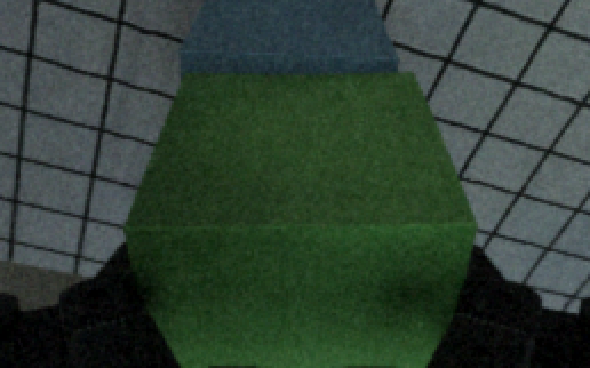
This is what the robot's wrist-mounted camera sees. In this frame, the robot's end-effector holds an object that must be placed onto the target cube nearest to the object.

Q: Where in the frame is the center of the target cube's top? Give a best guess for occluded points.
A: (286, 150)
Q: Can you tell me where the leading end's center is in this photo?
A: (300, 161)
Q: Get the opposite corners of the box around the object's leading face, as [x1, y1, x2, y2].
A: [183, 69, 414, 236]
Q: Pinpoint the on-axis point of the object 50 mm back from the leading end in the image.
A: (301, 269)
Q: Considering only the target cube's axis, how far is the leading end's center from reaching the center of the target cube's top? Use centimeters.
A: 0.21 cm
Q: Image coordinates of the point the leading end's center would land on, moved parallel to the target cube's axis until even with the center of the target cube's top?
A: (300, 158)
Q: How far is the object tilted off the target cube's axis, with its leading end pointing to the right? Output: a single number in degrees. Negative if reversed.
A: -0.4
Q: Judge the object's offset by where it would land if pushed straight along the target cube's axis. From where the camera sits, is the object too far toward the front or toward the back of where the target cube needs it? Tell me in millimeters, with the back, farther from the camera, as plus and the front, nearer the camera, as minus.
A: +3.2 mm
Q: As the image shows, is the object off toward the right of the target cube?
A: Yes
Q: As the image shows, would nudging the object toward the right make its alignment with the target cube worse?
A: Yes
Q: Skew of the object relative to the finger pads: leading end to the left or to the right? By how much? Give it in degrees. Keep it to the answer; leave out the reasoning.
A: Left, 0.7°
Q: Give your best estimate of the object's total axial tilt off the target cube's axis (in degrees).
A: 1.1°
